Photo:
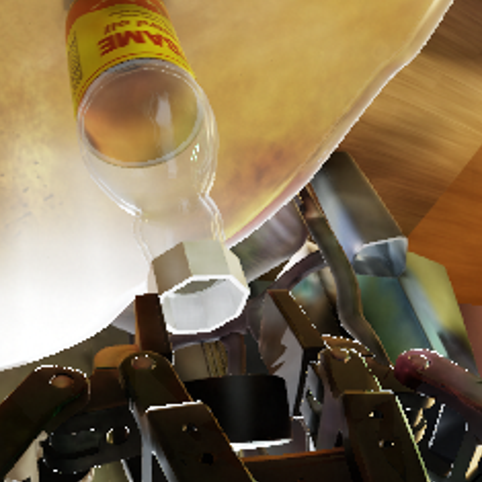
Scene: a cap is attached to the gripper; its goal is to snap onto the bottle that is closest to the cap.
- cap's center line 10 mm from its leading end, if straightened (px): [230, 418]
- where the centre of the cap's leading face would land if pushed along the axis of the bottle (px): [200, 304]
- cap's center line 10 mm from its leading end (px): [225, 422]
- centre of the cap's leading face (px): [222, 386]
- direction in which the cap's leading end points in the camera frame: [-0.06, -0.93, 0.35]
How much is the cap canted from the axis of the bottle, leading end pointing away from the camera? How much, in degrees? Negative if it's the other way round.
-17
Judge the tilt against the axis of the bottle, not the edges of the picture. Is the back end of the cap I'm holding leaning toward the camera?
No.
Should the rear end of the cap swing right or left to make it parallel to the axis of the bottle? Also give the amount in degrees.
right, 9°
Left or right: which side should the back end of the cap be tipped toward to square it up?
Right
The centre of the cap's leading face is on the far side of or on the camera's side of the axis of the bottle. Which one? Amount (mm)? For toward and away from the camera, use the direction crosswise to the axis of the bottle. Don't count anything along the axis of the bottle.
camera's side, 0.8 mm
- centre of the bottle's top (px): [201, 305]
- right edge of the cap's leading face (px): [286, 378]
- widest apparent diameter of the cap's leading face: 127 px
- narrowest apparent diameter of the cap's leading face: 21 px
